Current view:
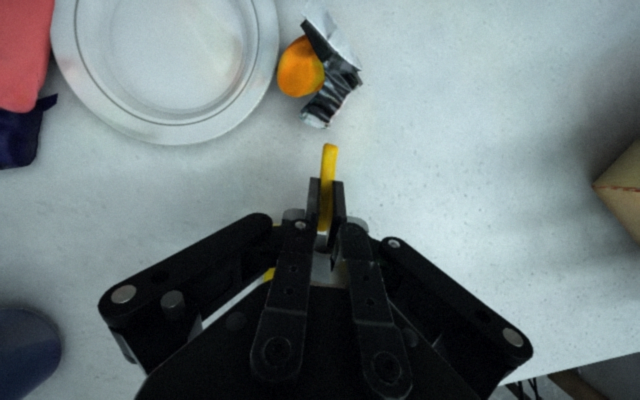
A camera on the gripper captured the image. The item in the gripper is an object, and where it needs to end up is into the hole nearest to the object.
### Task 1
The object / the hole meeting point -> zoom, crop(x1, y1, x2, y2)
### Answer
crop(240, 130, 390, 280)
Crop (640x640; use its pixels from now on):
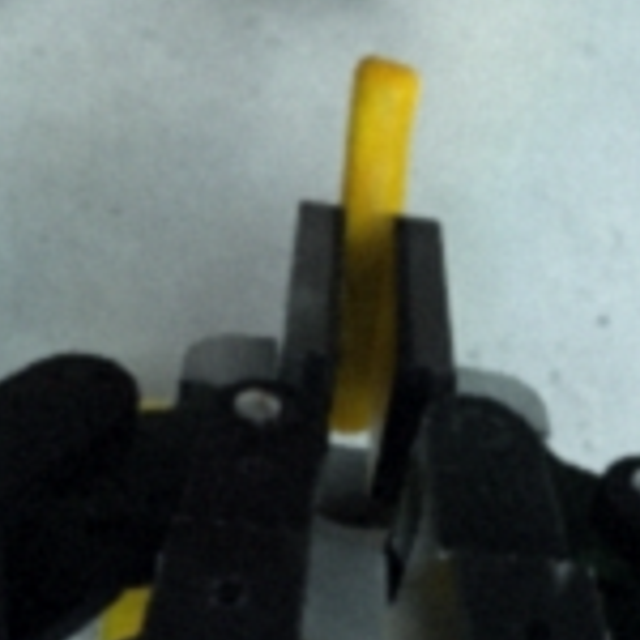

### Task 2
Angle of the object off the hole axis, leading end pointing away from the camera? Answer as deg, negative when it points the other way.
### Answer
-9

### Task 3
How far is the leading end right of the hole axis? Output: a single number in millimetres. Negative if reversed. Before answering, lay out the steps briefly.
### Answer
Leading end at [335, 425], hole at [355, 492]
Gap along the axis ≈ 9.2 mm
Pushed straight in, it lands at [324, 478]
Its miss has a component of 33.2 px left
Scale that way ≈ 6.69 px/mm
Offset = 33.2 / 6.69 = 5.0 mm
Answer: -5.0

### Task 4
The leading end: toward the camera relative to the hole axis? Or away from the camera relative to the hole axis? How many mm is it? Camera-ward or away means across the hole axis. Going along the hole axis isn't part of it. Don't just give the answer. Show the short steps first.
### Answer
Leading end at [335, 425], hole at [355, 492]
Gap along the axis ≈ 9.2 mm
Pushed straight in, it lands at [324, 478]
Its miss has a component of 7.1 px away from the camera
Scale that way ≈ 3.5 px/mm
Offset = 7.1 / 3.5 = 2.0 mm
Answer: Away, 2.0 mm

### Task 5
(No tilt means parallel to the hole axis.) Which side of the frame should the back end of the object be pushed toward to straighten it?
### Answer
Right

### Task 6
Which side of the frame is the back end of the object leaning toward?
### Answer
Left
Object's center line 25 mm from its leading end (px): [360, 259]
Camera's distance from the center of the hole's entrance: 16.4 cm
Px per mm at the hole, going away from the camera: 3.5
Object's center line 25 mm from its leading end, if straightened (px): [367, 268]
